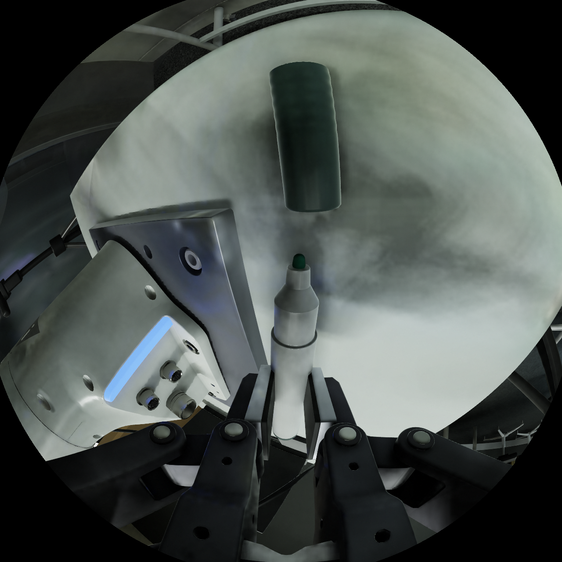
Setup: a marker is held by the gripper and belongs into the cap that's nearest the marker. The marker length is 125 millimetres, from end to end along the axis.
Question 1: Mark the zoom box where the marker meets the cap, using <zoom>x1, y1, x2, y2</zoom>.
<zoom>210, 170, 380, 340</zoom>
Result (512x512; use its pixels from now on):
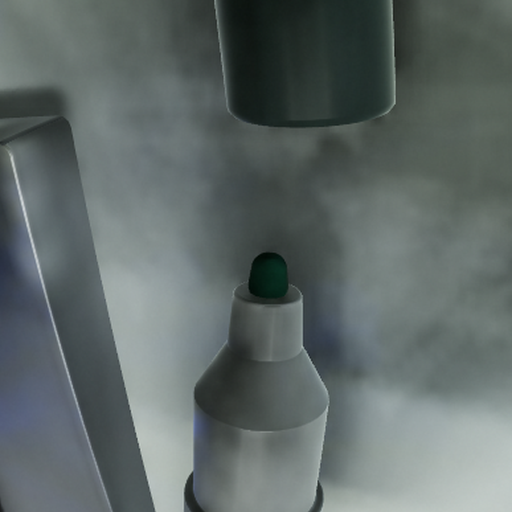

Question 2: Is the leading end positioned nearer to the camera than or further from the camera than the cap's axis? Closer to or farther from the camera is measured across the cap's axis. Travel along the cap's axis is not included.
nearer

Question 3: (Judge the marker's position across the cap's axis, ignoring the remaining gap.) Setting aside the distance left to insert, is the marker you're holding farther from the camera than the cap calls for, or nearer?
Nearer

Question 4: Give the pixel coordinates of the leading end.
[270, 253]

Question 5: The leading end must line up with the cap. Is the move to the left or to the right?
right

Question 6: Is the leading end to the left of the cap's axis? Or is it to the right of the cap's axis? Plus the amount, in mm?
left, 5.1 mm

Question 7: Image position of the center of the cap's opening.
[311, 105]

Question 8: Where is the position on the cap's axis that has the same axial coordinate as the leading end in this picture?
[317, 219]

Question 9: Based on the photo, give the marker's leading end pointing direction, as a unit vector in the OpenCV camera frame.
[0.02, -0.90, -0.44]

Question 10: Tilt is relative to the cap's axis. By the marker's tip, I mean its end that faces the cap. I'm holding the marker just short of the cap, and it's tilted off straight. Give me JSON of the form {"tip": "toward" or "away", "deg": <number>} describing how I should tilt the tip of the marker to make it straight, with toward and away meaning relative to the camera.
{"tip": "toward", "deg": 9}

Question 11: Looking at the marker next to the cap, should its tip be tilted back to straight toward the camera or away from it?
Its tip should be tilted back toward the camera.

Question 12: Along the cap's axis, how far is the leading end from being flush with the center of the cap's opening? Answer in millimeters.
12.8 mm

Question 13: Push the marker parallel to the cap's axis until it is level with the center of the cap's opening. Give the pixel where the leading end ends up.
[259, 129]

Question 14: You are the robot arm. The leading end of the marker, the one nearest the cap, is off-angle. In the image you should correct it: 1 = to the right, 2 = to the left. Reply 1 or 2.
2

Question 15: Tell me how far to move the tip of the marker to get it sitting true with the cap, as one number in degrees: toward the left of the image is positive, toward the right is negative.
7°

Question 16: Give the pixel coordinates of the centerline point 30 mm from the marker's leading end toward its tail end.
[254, 489]
